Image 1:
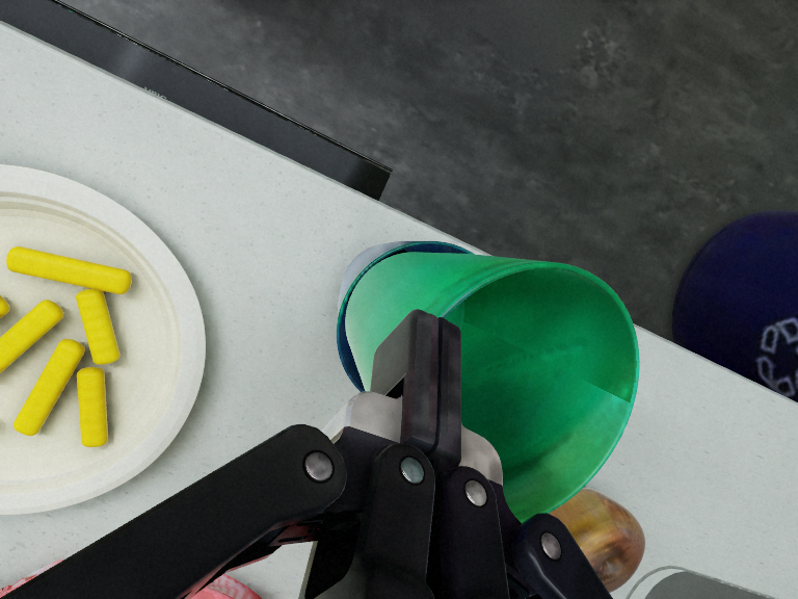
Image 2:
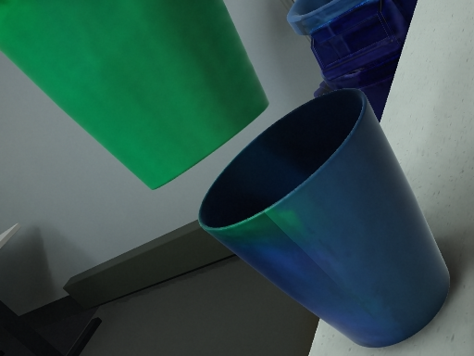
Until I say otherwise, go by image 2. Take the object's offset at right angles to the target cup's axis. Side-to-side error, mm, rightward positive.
-16.4 mm
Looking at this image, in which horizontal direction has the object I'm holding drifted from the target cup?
To the left.
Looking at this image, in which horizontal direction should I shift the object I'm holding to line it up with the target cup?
To the right.
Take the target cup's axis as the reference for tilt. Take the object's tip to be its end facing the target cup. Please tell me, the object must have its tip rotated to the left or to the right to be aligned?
To the right.
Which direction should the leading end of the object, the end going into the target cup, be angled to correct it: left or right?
right
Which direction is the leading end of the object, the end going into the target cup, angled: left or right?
left
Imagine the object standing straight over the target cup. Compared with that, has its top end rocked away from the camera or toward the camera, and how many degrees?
Away from the camera, 9 degrees.
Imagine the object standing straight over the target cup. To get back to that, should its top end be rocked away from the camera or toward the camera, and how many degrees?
Toward the camera, 9 degrees.
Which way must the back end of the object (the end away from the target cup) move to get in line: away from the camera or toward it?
Toward it
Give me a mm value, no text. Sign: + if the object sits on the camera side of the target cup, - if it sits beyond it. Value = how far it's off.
10.8
